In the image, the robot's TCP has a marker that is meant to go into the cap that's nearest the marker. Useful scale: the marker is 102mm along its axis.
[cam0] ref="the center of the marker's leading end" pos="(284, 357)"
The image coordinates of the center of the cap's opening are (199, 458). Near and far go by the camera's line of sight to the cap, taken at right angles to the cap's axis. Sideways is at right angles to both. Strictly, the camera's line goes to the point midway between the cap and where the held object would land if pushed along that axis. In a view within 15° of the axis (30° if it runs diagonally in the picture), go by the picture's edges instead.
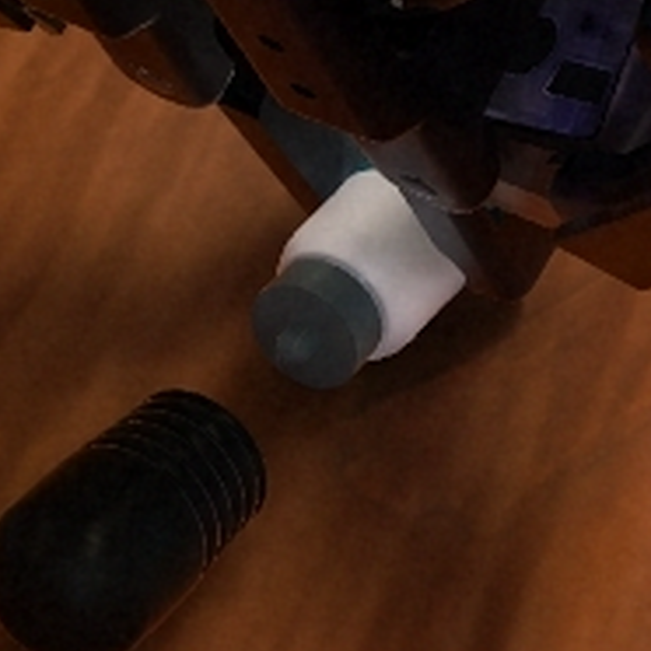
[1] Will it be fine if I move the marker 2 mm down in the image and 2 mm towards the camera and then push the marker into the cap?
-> Not yet. Tilt the marker's rear end 3° down in the image and 5° away from the camera, pivoting on its leading end. Then make that move, and push it straight in.

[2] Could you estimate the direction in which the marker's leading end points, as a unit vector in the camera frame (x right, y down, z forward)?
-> [-0.61, 0.60, -0.53]

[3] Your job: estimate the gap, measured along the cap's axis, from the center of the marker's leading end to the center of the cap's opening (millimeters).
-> 20 mm

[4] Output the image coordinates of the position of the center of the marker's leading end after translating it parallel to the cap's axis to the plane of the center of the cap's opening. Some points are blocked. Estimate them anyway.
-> (177, 455)
